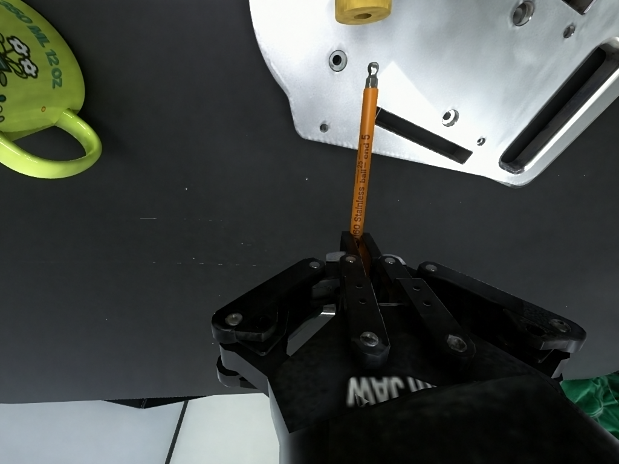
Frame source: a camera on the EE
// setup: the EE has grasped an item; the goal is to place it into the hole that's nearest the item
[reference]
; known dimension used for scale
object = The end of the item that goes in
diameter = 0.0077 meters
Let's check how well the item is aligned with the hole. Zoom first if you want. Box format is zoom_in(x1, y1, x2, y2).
zoom_in(270, 0, 450, 180)
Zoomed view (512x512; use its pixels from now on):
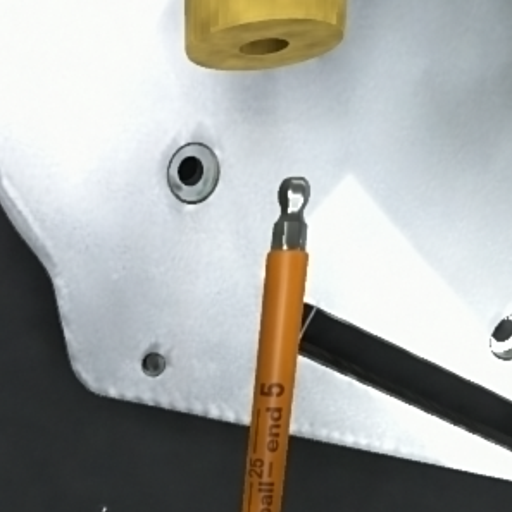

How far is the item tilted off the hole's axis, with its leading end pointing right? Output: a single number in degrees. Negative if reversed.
4

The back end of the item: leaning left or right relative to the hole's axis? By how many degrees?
4° left

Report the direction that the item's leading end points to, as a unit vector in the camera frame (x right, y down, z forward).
[0.03, -0.93, -0.37]

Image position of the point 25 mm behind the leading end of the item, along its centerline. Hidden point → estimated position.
x=280, y=329

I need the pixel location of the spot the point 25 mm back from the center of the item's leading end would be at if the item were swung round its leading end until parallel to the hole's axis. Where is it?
x=289, y=329

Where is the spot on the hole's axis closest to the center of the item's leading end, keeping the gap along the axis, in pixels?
x=260, y=187

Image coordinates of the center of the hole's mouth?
x=263, y=46

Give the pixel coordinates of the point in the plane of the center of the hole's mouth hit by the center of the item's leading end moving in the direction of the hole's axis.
x=301, y=29

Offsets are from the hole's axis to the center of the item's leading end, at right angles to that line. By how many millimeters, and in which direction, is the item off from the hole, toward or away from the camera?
7 mm toward the camera

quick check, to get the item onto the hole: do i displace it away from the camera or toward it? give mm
away from the camera, 7 mm

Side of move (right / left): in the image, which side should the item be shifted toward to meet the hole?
Left

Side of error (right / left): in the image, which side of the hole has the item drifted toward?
Right

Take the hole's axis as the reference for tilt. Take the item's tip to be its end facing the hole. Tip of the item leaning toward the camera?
No

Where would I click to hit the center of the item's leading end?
x=295, y=178

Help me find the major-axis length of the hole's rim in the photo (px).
51

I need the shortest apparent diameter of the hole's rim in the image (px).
16

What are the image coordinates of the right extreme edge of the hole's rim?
x=289, y=43
